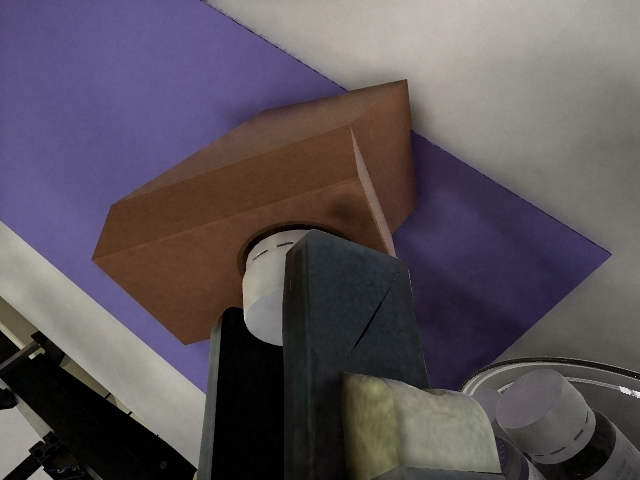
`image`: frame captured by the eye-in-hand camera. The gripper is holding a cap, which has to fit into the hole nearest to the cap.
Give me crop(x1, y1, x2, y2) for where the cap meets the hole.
crop(220, 170, 410, 360)
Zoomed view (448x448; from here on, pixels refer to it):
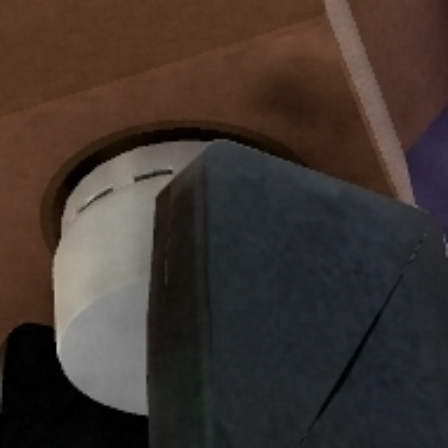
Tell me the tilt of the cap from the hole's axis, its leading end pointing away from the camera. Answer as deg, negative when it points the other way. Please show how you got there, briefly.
If it were straight, the cap would be seen about 49° from end-on
It's seen about 51° from end-on
Its back end leans 51 - 49 = 2° farther from the camera, so its leading end points closer to the camera
Answer: -2
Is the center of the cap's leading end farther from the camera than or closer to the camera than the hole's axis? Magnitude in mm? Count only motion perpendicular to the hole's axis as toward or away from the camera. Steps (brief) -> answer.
Leading end at (181, 220), hole at (184, 222)
Gap along the axis ≈ 1.2 mm
Pushed straight in, it lands at (181, 210)
Its miss has a component of 12.1 px closer to the camera
Scale that way ≈ 7.49 px/mm
Offset = 12.1 / 7.49 = 1.6 mm
Answer: closer, 1.6 mm
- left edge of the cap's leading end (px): (62, 228)
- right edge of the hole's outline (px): (315, 218)
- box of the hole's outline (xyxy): [50, 128, 315, 302]
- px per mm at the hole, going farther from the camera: 7.4
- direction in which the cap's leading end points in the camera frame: [-0.09, -0.74, 0.66]
